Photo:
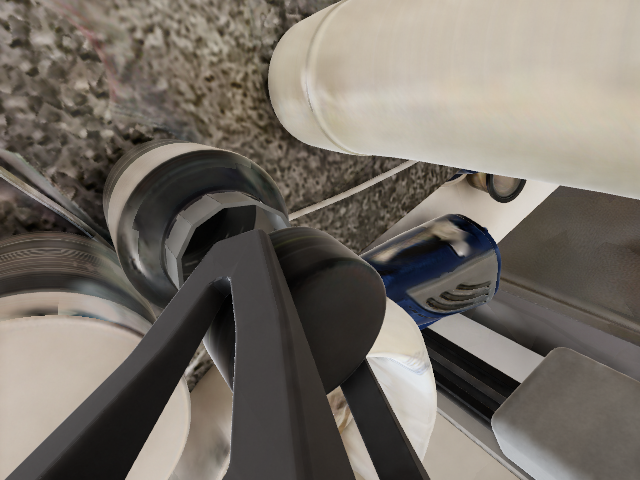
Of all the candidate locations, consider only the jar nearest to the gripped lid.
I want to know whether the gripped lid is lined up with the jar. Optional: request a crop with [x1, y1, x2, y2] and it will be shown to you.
[90, 100, 430, 440]
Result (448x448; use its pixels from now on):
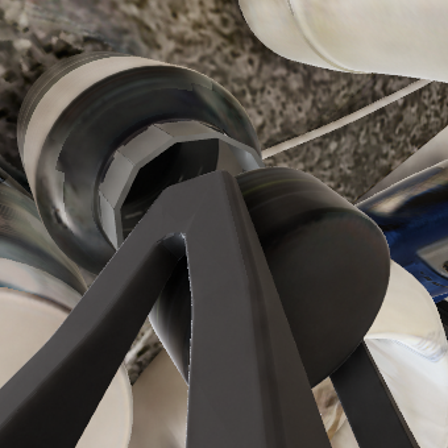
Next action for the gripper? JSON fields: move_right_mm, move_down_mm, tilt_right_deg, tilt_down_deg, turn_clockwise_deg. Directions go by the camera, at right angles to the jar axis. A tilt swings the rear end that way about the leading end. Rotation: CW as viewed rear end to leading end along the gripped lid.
{"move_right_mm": -3.2, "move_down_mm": -5.0, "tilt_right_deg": -4, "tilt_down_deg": -12, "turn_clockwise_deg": 0}
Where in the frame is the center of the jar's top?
(201, 216)
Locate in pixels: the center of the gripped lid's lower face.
(248, 263)
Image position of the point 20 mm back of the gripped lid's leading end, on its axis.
(299, 319)
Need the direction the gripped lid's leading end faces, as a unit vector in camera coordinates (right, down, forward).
[-0.55, -0.44, 0.71]
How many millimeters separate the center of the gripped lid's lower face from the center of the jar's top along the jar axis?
20.0 mm
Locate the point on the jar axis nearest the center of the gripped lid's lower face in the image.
(233, 244)
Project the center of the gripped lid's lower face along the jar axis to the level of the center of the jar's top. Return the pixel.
(214, 232)
